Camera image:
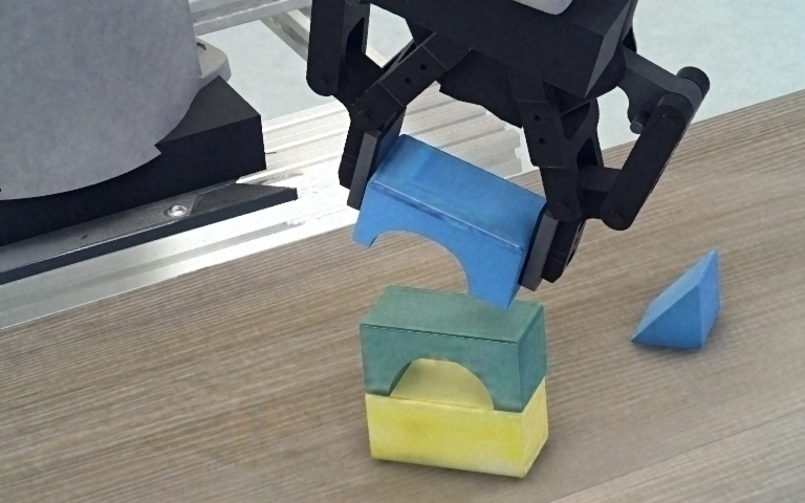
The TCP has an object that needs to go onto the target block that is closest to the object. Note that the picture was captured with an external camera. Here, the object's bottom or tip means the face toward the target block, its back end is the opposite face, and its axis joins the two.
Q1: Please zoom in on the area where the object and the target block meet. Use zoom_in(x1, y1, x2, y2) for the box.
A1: zoom_in(300, 140, 590, 430)
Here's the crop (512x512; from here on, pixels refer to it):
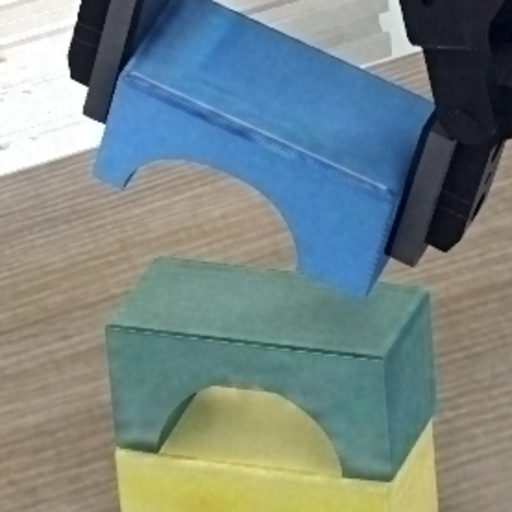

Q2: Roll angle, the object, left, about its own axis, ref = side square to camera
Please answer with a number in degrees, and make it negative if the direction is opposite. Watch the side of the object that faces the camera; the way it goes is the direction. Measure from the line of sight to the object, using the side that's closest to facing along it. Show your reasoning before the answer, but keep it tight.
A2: Across its bottom, its midline runs from (121, 130) to (392, 254)
Square to the camera, that would run from (111, 152) to (402, 232)
So it's rolled about 13° left
Answer: 13

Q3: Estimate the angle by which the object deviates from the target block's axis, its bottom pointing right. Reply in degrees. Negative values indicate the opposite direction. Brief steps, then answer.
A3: Bottom at (256, 192)
30 mm back along its center line: (284, 90)
If it were straight, that would be at (246, 61)
The difference has a component of 35.5 px right
At about 5.02 px/mm, that's 35.5 / 5.02 = 7.1 mm
Its back end leans asin(7.1 / 30) = 14° that way, so its bottom points left
Answer: -14

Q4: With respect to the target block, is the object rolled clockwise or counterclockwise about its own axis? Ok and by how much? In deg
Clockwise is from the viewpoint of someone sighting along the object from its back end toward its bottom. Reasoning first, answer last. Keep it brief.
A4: Across its bottom, its midline runs from (121, 130) to (392, 254)
Matched to the target block, that would run from (117, 136) to (396, 248)
So it's rolled about 4° clockwise
Answer: Clockwise, 4 deg

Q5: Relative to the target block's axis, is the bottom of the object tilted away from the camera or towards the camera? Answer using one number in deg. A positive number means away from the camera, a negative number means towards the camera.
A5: 18

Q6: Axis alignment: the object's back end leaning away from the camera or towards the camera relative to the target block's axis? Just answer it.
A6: Towards

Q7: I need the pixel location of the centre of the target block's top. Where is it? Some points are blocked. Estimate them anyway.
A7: (267, 305)

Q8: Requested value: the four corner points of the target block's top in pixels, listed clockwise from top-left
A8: (153, 252), (430, 284), (385, 360), (102, 326)

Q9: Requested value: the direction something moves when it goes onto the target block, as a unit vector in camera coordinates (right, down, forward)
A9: [0.08, 0.87, 0.49]

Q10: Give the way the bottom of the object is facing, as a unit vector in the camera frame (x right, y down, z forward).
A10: [-0.17, 0.67, 0.72]

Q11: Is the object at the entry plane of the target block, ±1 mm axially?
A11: No

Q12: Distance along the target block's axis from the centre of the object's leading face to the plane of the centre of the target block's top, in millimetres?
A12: 26.8 mm

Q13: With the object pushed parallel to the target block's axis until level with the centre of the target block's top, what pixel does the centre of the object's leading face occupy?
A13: (265, 306)

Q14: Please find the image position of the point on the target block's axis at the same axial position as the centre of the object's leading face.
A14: (258, 191)
